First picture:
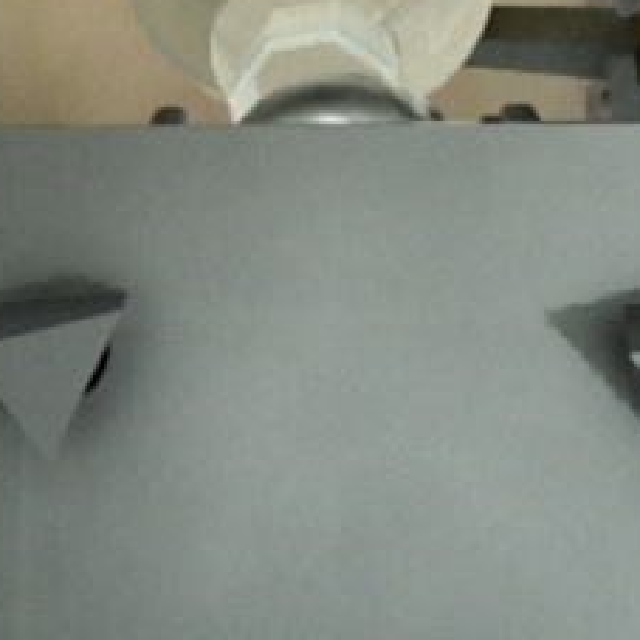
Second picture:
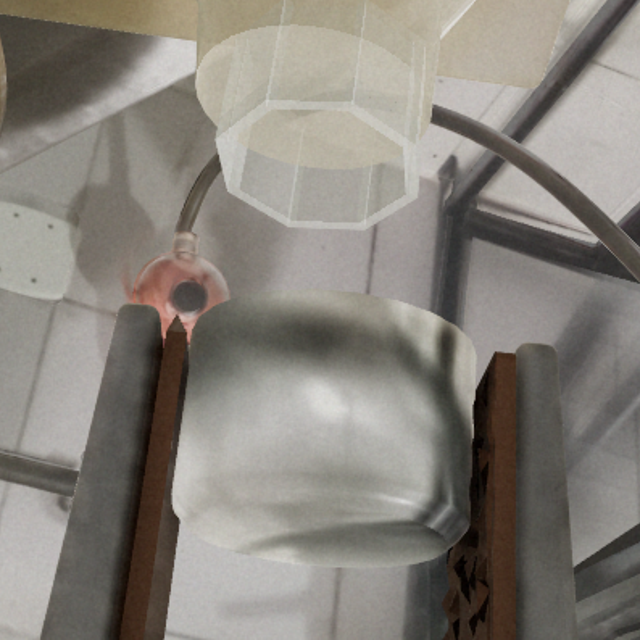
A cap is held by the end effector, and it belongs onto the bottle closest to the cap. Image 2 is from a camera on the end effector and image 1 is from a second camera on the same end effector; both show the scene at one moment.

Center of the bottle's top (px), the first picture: (317, 118)
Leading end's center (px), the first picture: (345, 191)
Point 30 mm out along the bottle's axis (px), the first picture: (308, 214)
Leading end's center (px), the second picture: (333, 350)
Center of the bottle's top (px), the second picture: (318, 170)
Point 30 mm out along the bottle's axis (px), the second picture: (288, 394)
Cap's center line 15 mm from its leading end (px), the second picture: (320, 487)
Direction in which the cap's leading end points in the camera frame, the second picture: [0.09, -0.90, 0.42]
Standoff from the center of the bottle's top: 24.2 mm
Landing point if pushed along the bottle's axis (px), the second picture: (353, 173)
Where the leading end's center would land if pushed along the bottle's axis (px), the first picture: (347, 117)
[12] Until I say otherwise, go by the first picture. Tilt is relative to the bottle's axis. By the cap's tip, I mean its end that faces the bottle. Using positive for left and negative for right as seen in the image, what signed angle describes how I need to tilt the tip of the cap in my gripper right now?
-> -2.3°
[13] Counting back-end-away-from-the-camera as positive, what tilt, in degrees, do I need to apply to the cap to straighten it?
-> -9.0 degrees
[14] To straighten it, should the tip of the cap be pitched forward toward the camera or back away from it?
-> The tip should be pitched back away from the camera.
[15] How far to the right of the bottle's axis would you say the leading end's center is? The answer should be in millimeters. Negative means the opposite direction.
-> 4.0
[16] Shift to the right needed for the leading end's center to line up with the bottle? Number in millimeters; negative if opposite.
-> -4.0
